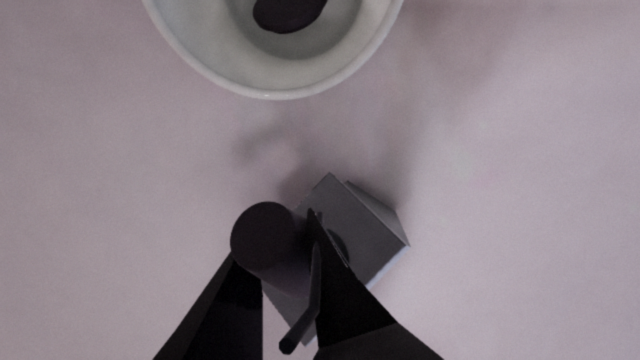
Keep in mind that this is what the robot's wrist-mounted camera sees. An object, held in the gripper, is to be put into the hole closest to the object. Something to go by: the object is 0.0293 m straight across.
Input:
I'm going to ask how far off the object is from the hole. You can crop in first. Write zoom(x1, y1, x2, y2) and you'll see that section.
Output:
zoom(230, 180, 400, 350)
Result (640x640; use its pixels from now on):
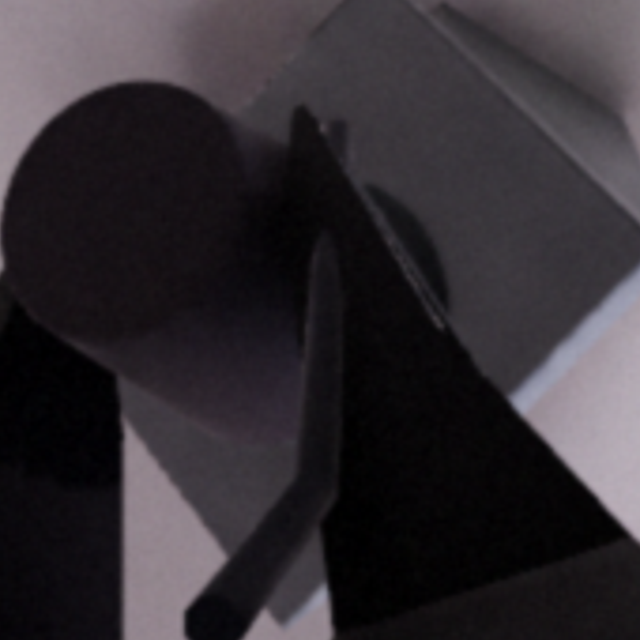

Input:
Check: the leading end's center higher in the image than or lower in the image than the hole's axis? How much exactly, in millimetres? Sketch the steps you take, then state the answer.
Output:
Leading end at [267, 295], hole at [318, 308]
Gap along the axis ≈ 28.0 mm
Pushed straight in, it lands at [350, 293]
Its miss has a component of 13.3 px toward the top of the picture
Scale that way ≈ 8.17 px/mm
Offset = 13.3 / 8.17 = 1.6 mm
Answer: 1.6 mm higher

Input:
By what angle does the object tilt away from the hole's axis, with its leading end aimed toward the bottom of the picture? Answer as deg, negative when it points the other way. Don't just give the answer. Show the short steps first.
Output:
Leading end at [267, 295]
30 mm back along its center line: [142, 220]
If it were straight, that would be at [130, 299]
The difference has a component of 78.5 px toward the top of the picture
At about 12.45 px/mm, that's 78.5 / 12.45 = 6.3 mm
Its back end leans asin(6.3 / 30) = 12° that way, so its leading end points toward the bottom of the picture
Answer: +12

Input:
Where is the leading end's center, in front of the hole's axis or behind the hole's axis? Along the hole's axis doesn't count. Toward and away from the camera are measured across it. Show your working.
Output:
Leading end at [267, 295], hole at [318, 308]
Gap along the axis ≈ 28.0 mm
Pushed straight in, it lands at [350, 293]
Its miss has a component of 31.8 px toward the viewer
Scale that way ≈ 7.51 px/mm
Offset = 31.8 / 7.51 = 4.2 mm
Answer: in front
